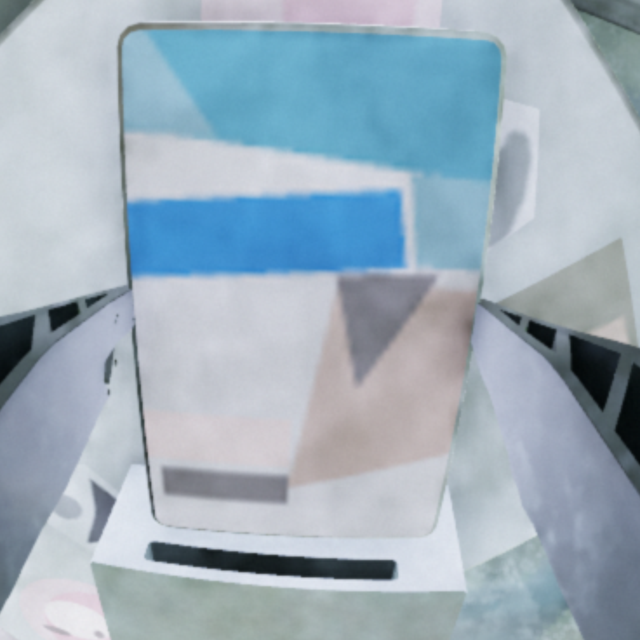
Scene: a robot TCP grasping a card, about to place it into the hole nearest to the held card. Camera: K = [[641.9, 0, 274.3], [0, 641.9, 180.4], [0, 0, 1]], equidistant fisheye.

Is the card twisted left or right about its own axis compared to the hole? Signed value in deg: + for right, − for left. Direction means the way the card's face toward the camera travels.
2
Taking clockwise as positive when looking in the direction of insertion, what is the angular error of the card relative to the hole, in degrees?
-2°
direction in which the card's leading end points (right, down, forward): [-0.02, 0.96, 0.27]
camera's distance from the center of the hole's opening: 17.2 cm
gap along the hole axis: 21.0 mm
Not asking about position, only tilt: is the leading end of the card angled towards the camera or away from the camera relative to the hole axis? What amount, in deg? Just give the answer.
1° towards
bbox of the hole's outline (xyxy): [142, 540, 398, 580]
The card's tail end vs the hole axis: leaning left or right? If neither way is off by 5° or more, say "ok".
ok
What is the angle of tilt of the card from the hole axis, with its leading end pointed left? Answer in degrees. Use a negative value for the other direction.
0
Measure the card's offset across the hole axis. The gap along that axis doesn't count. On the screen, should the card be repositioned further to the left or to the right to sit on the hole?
It should be repositioned further to the left.
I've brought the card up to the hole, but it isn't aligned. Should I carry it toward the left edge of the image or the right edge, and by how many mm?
The left edge, 5.1 mm
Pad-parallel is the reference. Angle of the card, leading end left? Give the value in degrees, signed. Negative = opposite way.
0
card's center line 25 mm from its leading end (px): (297, 447)
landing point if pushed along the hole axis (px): (290, 583)
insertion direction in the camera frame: [-0.02, 0.96, 0.28]
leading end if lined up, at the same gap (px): (272, 509)
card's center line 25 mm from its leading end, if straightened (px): (298, 448)
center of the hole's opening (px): (270, 564)
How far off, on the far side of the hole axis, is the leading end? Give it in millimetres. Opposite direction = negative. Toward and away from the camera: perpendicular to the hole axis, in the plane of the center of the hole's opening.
-6.1
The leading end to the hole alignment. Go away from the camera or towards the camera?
away
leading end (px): (293, 529)
